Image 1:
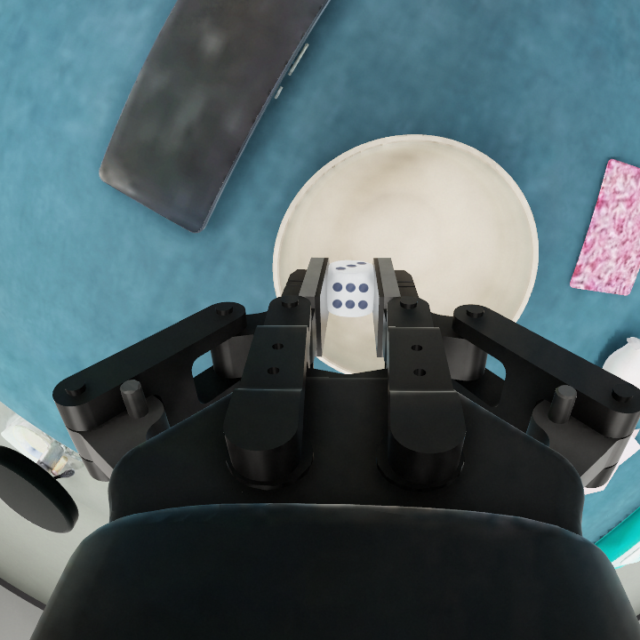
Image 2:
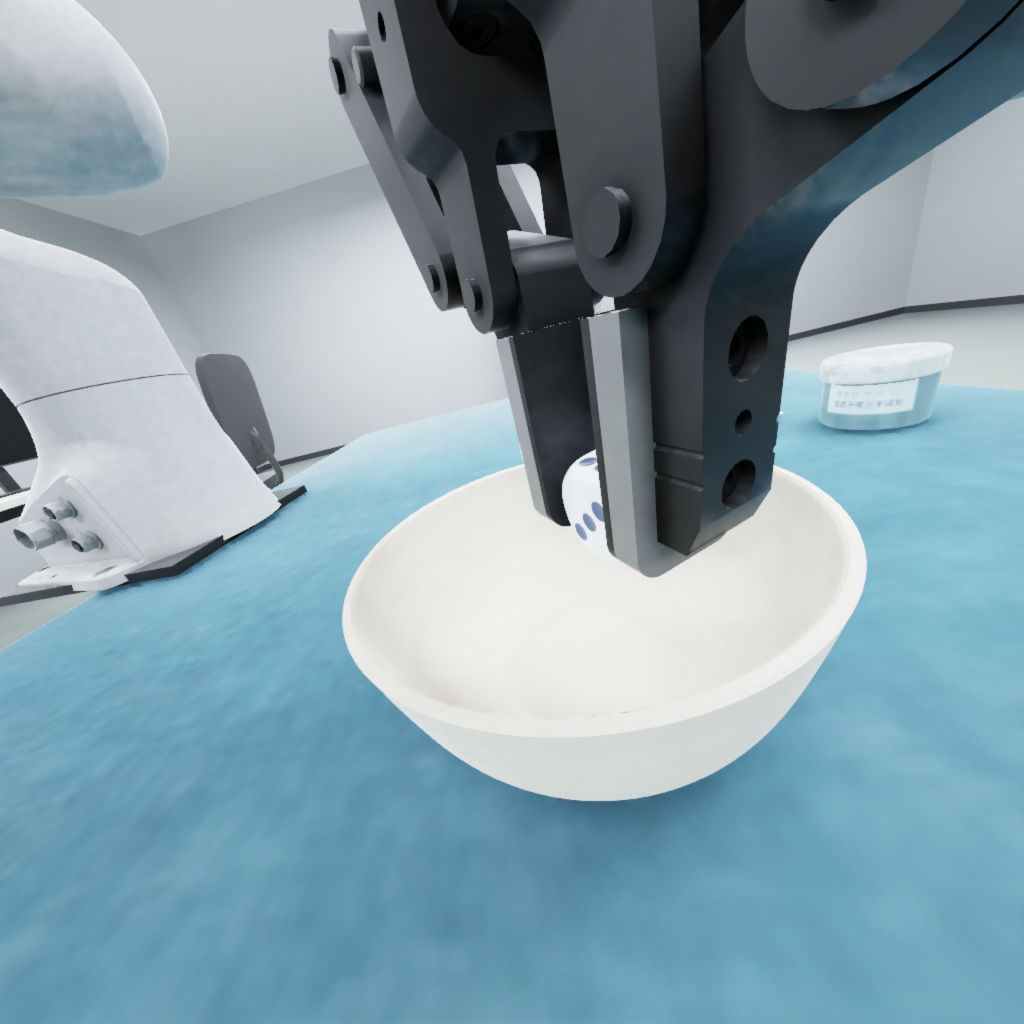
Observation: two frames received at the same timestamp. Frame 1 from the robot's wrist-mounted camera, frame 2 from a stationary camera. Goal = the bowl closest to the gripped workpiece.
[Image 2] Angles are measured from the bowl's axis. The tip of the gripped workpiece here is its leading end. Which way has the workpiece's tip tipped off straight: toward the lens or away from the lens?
Away from the lens, by 4°.
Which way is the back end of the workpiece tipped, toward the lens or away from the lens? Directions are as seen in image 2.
Toward the lens
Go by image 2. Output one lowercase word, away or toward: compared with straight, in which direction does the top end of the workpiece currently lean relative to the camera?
toward
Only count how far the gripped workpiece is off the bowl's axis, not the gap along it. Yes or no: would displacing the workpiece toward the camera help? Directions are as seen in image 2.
No
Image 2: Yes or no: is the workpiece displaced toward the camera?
Yes
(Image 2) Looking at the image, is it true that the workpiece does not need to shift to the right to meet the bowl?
Yes
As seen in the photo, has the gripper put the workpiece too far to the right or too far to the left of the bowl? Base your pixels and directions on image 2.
It has put it too far to the right.
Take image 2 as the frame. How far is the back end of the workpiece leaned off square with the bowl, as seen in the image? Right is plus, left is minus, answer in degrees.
-4°
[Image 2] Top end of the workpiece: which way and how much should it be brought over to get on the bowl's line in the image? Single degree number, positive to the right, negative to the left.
4°
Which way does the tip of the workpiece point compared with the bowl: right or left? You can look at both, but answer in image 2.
Right
